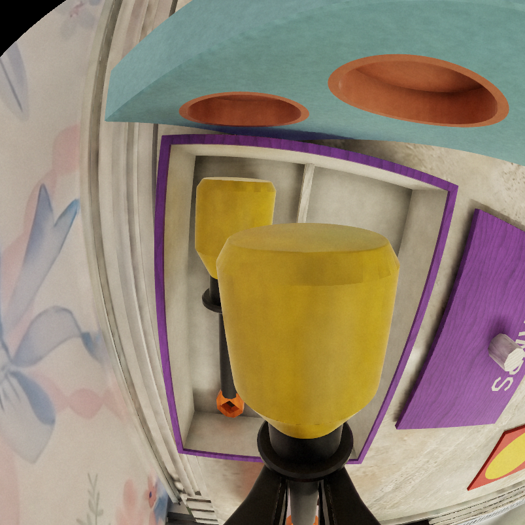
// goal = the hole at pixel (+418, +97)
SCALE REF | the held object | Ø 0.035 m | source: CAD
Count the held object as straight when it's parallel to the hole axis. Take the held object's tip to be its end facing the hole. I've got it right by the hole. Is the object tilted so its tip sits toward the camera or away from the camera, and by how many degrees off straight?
Tip toward the camera, 4°
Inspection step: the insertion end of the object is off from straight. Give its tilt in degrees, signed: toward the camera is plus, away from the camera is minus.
4°
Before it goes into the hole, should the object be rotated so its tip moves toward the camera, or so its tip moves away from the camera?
It should be rotated so its tip moves away from the camera.
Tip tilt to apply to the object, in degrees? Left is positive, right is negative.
-4°
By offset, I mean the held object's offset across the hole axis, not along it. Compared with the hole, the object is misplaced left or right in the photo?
Left
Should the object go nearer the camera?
No
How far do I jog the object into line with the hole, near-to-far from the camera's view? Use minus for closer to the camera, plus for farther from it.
+16 mm
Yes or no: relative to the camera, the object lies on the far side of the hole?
No
